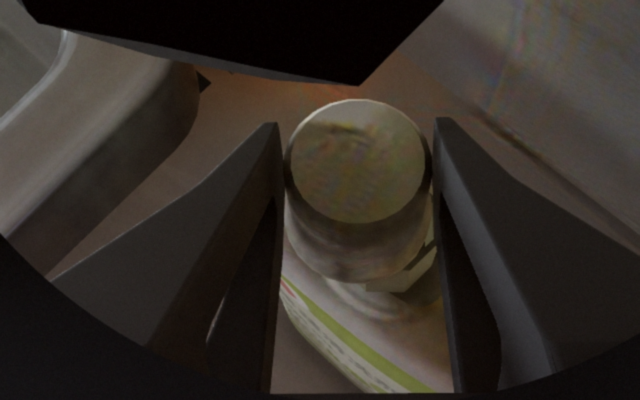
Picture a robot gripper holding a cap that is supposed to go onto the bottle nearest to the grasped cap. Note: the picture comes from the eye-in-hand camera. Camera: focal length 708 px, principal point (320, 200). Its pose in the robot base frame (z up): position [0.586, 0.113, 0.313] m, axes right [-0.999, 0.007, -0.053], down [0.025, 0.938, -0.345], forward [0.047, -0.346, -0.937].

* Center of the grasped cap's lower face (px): (356, 212)
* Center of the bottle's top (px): (388, 220)
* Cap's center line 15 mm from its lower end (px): (357, 185)
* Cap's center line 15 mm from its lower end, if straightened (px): (356, 186)
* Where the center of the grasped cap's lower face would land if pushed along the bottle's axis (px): (356, 231)

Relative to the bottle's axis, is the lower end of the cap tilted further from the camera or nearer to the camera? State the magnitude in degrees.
Nearer, 1°

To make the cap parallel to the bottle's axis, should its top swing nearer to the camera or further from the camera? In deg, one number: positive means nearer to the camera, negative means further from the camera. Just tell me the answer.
1

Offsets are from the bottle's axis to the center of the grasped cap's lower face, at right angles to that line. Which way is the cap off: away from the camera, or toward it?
toward

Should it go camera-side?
No.

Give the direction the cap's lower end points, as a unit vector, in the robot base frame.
[0.01, 0.01, -1.00]

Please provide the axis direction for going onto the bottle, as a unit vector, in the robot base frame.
[0.00, 0.00, -1.00]

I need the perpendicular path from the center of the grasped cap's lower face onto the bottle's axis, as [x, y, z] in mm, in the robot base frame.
[-7.0, -2.5, 0.0]

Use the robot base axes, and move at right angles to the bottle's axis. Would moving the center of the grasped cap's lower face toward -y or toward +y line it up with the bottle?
-y
